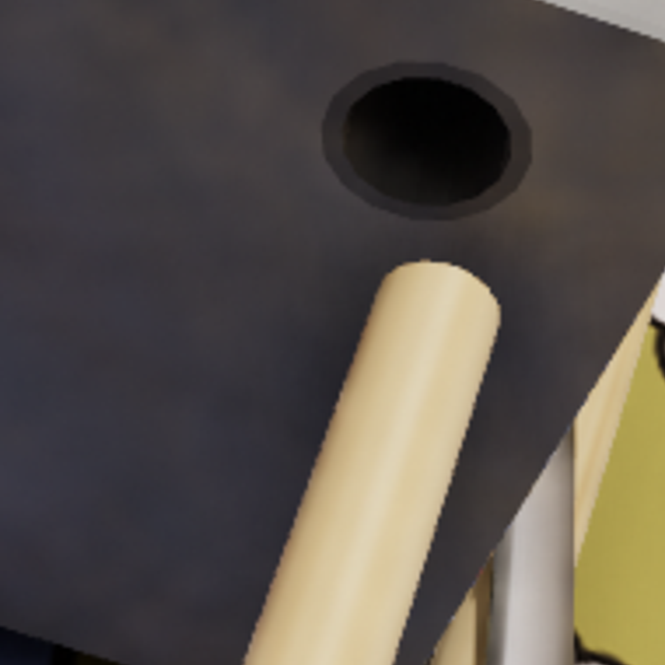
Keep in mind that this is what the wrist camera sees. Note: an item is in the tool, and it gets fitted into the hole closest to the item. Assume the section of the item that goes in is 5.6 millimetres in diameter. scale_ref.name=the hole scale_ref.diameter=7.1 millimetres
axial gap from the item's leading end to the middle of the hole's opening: 3.7 mm
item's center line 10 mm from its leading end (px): [385, 464]

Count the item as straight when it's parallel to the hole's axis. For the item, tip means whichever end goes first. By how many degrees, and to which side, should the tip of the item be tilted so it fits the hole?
6° to the left
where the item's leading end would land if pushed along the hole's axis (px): [453, 234]
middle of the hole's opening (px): [425, 143]
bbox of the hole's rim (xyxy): [342, 77, 510, 205]
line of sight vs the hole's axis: 43°
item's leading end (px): [442, 295]

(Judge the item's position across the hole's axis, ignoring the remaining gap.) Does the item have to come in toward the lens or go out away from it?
in

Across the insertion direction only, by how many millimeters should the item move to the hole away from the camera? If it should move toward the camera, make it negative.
-5.0 mm
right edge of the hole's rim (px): [511, 156]
